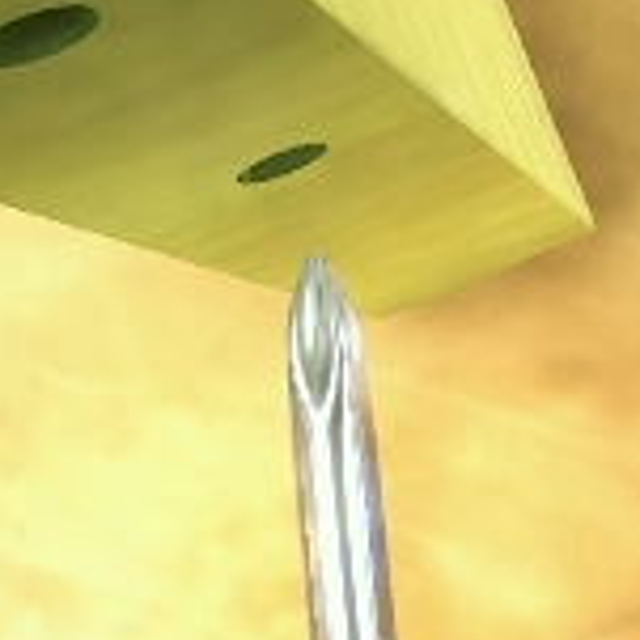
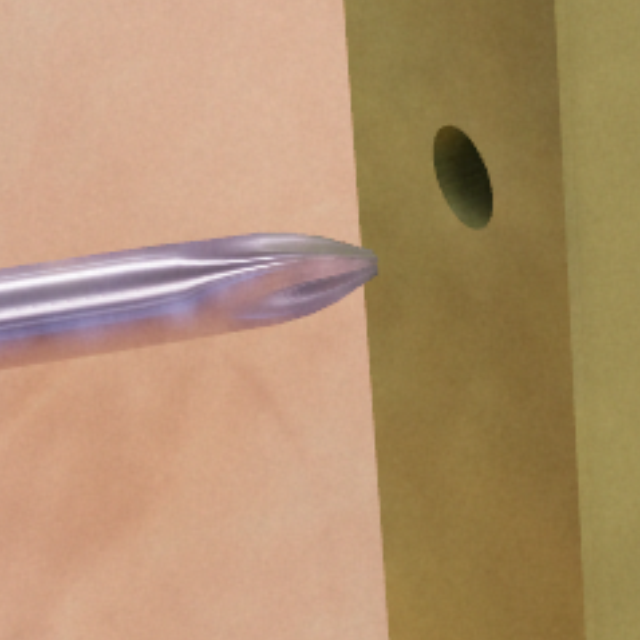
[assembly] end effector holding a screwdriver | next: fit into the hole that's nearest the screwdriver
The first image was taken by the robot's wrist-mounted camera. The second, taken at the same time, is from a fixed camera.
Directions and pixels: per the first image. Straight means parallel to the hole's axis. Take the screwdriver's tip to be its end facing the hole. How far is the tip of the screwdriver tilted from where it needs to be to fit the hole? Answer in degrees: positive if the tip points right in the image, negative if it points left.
+15°

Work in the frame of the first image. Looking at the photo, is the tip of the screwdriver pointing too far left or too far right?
It's pointing too far right.

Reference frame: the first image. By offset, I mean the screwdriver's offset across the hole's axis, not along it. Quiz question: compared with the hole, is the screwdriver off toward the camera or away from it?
Away from it

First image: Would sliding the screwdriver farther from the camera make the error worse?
Yes

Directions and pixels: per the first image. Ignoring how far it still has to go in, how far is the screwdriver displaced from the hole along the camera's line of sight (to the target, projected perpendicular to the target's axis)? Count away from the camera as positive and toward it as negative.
+4 mm
